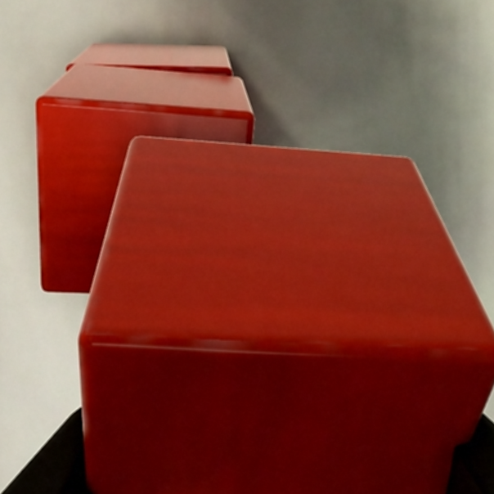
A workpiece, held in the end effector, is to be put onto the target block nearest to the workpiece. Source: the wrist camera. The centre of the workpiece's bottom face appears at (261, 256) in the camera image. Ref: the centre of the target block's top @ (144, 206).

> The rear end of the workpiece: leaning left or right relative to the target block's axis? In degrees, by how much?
Left, 2 degrees

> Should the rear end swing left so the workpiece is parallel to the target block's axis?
No

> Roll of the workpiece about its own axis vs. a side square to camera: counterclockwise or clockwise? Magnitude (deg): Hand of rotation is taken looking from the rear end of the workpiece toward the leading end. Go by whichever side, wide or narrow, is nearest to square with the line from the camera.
Clockwise, 9 degrees

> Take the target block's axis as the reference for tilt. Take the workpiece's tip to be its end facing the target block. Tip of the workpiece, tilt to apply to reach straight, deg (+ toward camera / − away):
-12°

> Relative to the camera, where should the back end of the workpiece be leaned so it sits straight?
Toward the camera

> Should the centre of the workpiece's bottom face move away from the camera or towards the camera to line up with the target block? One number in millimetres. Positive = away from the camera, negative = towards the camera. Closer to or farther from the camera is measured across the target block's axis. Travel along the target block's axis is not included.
2.3

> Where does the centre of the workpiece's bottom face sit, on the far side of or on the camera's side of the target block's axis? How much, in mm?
Camera's side, 2.3 mm

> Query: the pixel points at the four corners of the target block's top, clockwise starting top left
(32, 95), (256, 112), (239, 301), (38, 295)

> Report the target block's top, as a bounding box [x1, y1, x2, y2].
[32, 95, 256, 301]

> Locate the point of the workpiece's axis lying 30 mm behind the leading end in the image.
(276, 472)

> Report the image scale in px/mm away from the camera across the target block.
6.1

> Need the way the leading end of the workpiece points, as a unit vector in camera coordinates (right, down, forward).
[-0.07, -0.55, 0.83]

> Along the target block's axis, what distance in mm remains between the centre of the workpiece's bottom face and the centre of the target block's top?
22.8 mm

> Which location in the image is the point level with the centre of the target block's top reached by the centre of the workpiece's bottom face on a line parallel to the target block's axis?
(248, 193)

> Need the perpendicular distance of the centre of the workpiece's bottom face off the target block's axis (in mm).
16.0 mm
